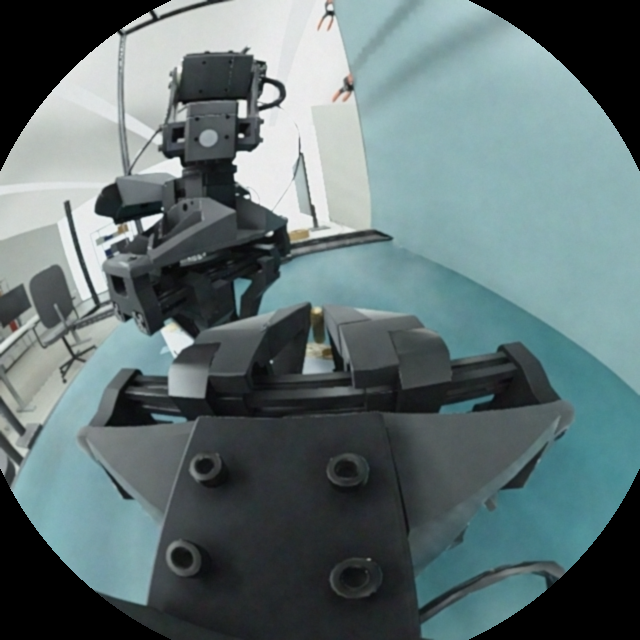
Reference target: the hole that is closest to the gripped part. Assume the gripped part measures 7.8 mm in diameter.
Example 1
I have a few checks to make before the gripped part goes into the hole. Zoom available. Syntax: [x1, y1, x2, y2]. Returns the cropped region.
[270, 280, 370, 380]
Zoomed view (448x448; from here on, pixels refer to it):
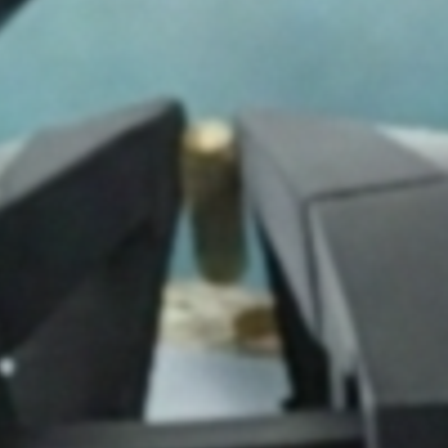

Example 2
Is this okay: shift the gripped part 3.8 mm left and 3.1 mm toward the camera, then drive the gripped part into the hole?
Not yet. That move goes the wrong way. Tilt the gripped part's tail end 3° left and 10° away from the camera, pivoting on its lower end. Shift the gripped part 3.8 mm right and 3.1 mm toward the camera. Then push it straight in.

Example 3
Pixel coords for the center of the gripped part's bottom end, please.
(223, 275)

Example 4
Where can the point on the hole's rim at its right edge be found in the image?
(287, 317)

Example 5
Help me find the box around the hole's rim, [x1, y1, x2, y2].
[231, 306, 287, 340]

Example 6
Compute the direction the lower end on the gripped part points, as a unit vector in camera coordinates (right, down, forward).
[0.09, 0.78, 0.62]

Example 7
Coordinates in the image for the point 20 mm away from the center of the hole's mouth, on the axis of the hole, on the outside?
(239, 203)

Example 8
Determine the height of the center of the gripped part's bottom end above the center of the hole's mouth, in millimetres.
7.1 mm
